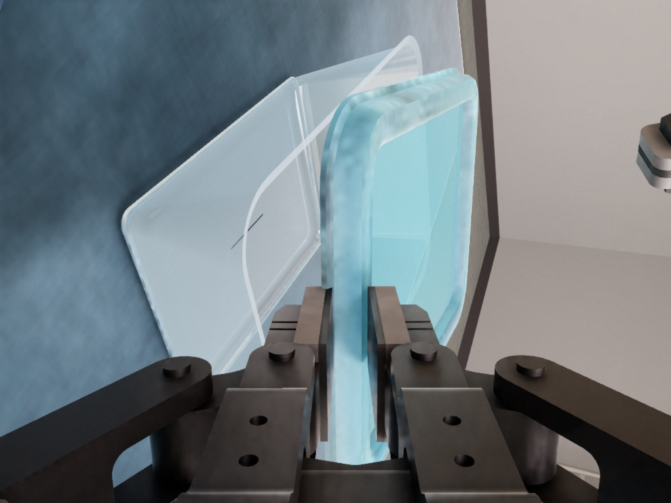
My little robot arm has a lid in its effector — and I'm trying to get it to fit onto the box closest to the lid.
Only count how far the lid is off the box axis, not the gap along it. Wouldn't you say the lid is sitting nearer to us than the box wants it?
No
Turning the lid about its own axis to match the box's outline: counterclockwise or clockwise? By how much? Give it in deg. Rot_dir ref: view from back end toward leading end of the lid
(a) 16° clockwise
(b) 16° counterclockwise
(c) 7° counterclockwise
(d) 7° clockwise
b
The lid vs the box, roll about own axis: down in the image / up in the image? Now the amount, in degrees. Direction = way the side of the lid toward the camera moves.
Up, 16°
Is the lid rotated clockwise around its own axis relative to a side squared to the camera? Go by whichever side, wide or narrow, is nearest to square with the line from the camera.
No
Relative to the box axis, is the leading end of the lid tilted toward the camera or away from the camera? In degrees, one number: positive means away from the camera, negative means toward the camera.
-1
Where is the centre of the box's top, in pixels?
(367, 246)
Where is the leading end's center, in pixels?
(407, 246)
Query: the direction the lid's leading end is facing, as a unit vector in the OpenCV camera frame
[-0.92, -0.12, 0.37]
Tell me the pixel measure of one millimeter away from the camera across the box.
1.0
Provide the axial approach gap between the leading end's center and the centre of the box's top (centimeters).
1.11 cm
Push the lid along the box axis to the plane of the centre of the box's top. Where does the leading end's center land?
(377, 242)
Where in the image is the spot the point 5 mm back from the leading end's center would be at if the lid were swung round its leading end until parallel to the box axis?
(420, 247)
